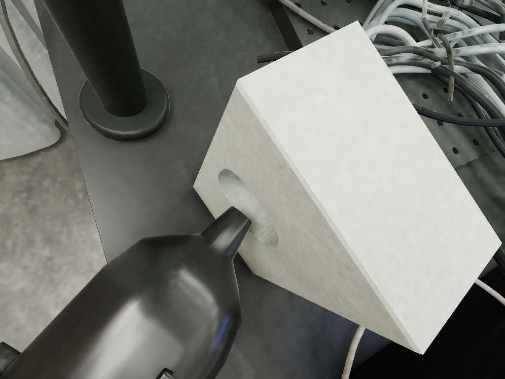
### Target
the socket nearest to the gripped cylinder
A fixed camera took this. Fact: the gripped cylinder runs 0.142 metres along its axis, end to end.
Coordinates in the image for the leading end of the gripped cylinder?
(241, 214)

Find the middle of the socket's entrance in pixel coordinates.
(245, 208)

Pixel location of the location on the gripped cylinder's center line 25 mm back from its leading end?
(194, 273)

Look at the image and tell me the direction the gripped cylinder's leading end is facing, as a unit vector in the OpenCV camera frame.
[0.60, -0.75, 0.27]

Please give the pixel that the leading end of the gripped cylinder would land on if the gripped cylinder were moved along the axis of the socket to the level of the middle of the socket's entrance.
(247, 210)

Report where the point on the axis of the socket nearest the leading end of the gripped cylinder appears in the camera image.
(239, 213)

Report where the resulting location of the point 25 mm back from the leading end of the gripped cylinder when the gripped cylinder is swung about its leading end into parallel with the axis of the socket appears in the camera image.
(180, 259)

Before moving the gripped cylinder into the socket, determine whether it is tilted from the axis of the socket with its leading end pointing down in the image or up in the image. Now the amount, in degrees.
15° up

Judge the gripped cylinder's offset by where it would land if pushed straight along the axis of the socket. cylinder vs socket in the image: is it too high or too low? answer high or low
low

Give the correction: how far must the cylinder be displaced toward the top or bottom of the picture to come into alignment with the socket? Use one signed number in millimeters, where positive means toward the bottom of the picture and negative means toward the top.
-1 mm

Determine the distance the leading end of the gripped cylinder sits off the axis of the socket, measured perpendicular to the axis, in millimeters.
1
